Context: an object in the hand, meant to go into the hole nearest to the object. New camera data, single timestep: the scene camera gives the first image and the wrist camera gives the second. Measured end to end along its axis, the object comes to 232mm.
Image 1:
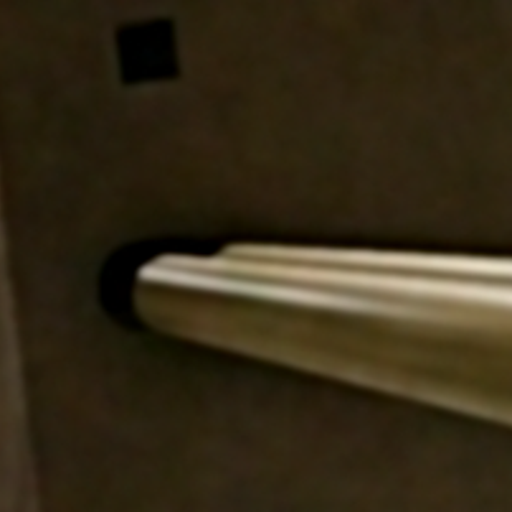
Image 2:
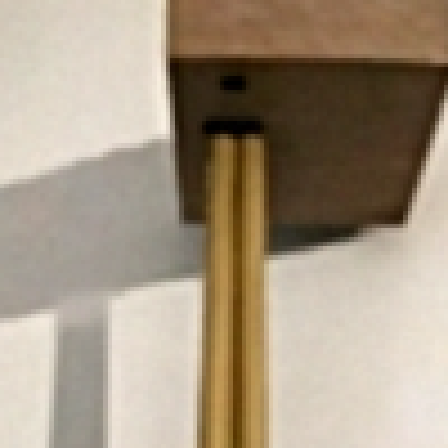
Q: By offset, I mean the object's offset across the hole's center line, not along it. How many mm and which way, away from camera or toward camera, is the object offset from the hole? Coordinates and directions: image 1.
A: 0.8 mm away from the camera.
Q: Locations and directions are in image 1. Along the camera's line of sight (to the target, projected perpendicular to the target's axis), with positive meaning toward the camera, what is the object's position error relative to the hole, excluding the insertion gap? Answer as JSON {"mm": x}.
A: {"mm": -0.8}
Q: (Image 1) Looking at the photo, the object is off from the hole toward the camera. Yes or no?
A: No
